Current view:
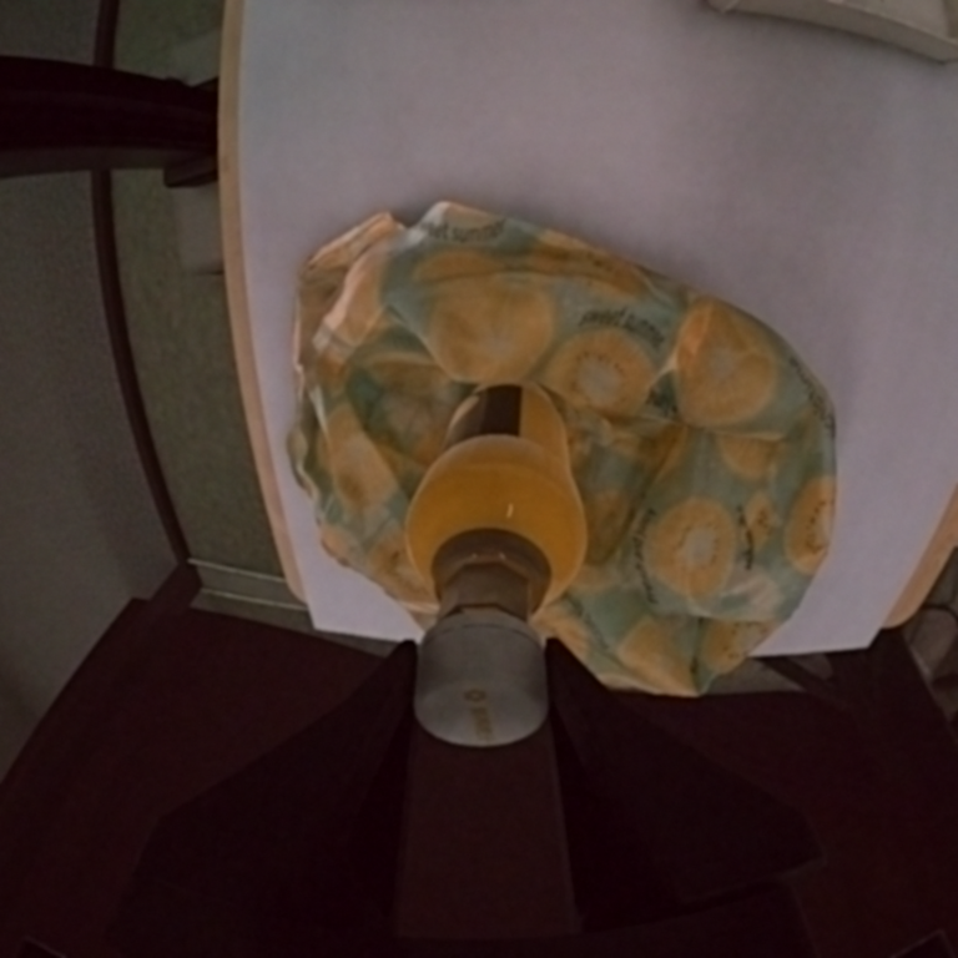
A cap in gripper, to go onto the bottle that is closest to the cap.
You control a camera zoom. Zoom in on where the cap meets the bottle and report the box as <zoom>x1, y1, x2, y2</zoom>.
<zoom>400, 570, 590, 760</zoom>
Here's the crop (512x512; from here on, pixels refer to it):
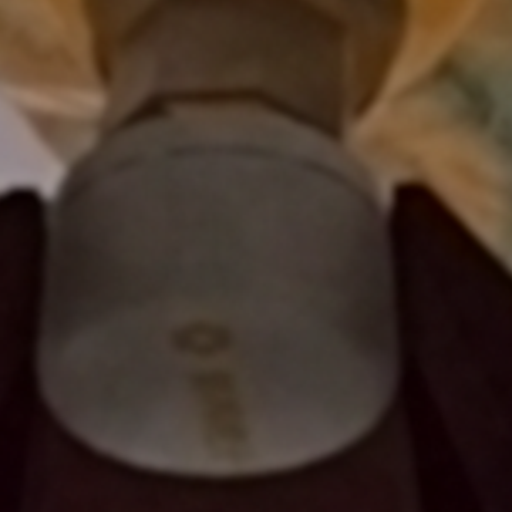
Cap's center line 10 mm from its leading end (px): (218, 311)
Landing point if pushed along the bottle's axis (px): (226, 166)
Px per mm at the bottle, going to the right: 10.3
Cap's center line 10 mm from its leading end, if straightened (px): (207, 309)
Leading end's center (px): (219, 223)
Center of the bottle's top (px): (224, 177)
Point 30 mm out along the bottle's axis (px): (189, 442)
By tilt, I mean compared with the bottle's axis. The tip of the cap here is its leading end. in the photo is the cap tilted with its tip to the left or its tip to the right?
left
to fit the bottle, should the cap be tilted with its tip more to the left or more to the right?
right
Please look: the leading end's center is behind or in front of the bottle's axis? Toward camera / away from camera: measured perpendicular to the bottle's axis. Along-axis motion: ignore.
In front
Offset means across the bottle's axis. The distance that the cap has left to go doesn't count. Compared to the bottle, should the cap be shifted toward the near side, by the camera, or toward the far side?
Toward the far side, 2 mm.
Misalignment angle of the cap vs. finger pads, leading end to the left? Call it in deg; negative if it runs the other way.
-1
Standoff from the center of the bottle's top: 7 mm
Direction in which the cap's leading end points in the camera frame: [0.01, -0.52, 0.86]
